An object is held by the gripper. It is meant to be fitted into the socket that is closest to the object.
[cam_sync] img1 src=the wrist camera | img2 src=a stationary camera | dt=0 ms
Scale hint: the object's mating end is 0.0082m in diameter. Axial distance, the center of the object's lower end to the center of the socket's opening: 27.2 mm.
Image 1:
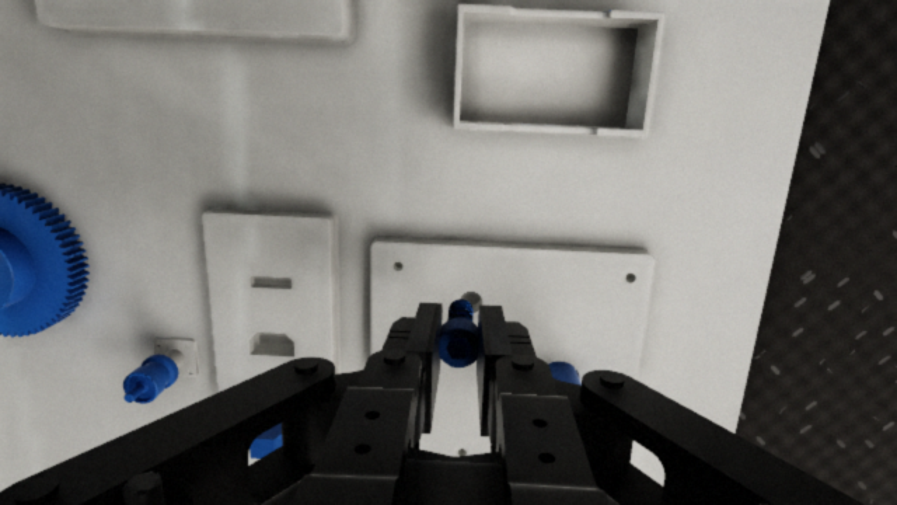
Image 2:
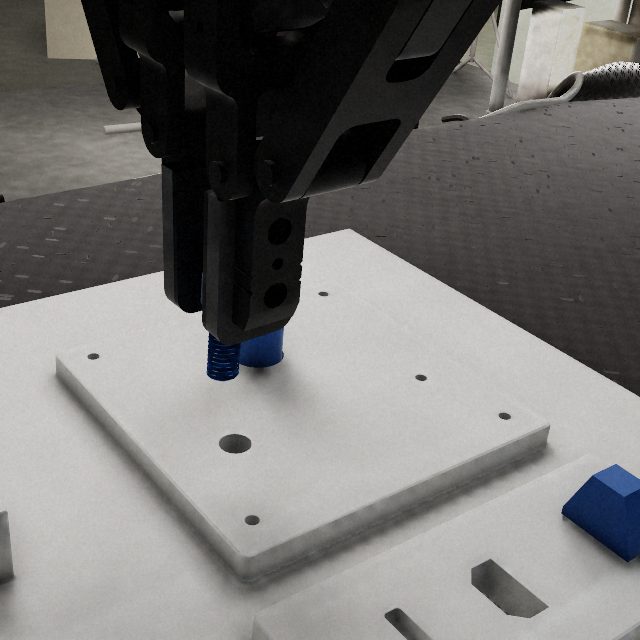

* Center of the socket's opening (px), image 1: x=470, y=302
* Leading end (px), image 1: x=460, y=310
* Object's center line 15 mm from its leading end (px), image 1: x=459, y=328
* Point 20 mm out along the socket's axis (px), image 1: x=471, y=322
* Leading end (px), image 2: x=222, y=373
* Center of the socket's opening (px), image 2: x=235, y=443
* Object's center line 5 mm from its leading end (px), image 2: x=223, y=357
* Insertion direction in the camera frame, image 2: [-0.08, 0.88, 0.48]
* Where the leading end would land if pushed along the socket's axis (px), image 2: x=219, y=459
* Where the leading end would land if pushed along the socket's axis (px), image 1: x=461, y=283
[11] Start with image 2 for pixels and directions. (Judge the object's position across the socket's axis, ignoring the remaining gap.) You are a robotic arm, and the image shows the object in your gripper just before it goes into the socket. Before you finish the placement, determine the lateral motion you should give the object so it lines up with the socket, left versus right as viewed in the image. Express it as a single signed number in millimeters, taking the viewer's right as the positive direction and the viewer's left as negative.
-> +4.1 mm
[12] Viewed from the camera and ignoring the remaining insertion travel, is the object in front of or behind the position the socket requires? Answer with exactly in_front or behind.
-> in_front
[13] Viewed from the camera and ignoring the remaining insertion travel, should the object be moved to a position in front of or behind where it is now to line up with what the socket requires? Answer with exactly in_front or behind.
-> behind
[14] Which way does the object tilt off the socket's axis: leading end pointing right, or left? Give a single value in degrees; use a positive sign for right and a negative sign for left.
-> -1.3
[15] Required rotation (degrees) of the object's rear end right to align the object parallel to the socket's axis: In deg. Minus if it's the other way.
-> -1.3
